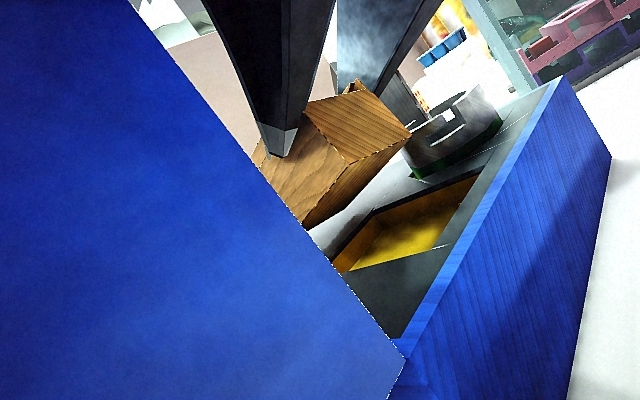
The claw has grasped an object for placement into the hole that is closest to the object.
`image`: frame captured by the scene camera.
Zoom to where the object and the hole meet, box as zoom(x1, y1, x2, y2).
zoom(230, 80, 540, 390)
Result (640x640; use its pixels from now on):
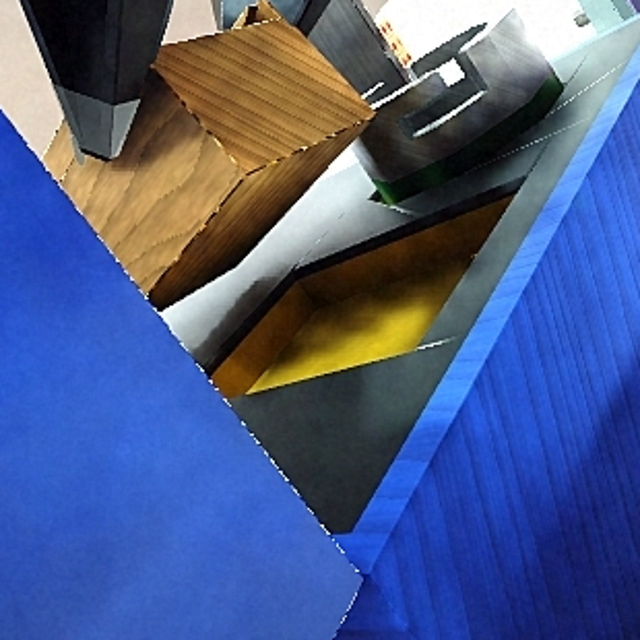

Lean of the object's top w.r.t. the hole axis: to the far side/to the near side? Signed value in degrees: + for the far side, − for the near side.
18

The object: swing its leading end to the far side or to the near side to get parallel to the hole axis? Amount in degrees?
far side, 18 degrees

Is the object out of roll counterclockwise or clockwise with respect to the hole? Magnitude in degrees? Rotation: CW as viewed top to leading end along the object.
counterclockwise, 6 degrees

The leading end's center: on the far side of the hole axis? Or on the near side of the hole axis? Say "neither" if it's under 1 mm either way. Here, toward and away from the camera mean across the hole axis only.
far side
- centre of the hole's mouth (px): [335, 300]
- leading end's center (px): [240, 231]
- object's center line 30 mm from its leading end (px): [147, 122]
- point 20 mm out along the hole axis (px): [270, 206]
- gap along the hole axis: 16.1 mm
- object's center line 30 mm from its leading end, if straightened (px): [153, 105]
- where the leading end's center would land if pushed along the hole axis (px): [286, 295]
